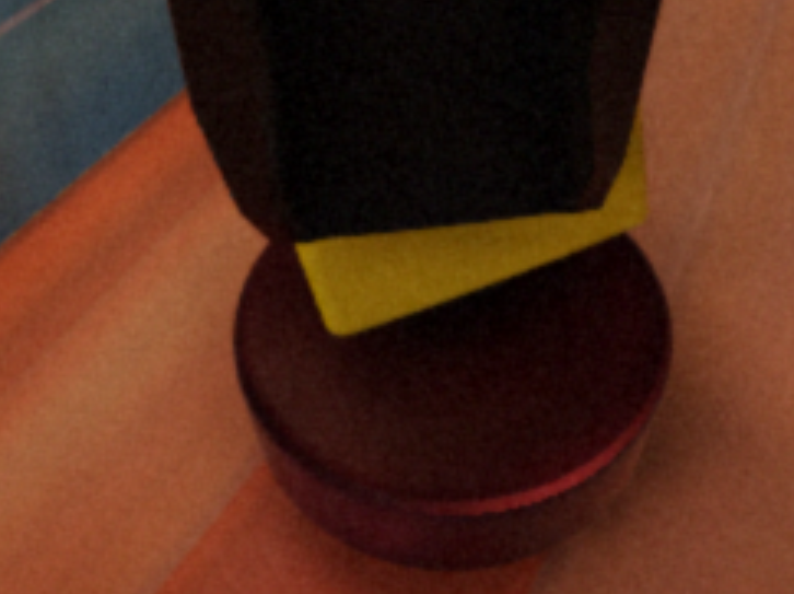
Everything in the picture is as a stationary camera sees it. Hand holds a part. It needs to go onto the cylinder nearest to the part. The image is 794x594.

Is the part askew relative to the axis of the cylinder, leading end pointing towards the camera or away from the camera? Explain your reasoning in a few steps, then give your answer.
Leading end at (444, 191)
10 mm back along its center line: (424, 105)
If it were straight, that would be at (445, 112)
The difference has a component of 9.4 px away from the camera
At about 7.22 px/mm, that's 9.4 / 7.22 = 1.3 mm
Its rear end leans asin(1.3 / 10) = 7° that way, so its leading end points towards the camera
Answer: towards
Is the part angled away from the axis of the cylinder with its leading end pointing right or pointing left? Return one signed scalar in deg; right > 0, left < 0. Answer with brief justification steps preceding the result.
Leading end at (444, 191)
10 mm back along its center line: (424, 105)
If it were straight, that would be at (445, 112)
The difference has a component of 21.2 px left
At about 11.25 px/mm, that's 21.2 / 11.25 = 1.9 mm
Its rear end leans asin(1.9 / 10) = 11° that way, so its leading end points right
Answer: 11
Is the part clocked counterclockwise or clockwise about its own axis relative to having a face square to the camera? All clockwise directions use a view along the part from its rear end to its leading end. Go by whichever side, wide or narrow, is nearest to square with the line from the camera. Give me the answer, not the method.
counterclockwise
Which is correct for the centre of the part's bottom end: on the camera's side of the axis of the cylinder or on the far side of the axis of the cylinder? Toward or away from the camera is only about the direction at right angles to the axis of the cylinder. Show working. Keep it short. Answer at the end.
Leading end at (444, 191), cylinder at (453, 307)
Gap along the axis ≈ 6.7 mm
Pushed straight on, it lands at (444, 238)
Its miss has a component of 69.3 px away from the camera
Scale that way ≈ 7.86 px/mm
Offset = 69.3 / 7.86 = 8.8 mm
Answer: far side
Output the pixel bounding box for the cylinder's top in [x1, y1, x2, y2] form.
[234, 157, 673, 508]
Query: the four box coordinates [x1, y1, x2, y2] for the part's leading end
[277, 78, 655, 346]
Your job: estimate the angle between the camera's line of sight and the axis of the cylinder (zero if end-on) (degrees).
37
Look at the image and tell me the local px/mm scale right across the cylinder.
10.7
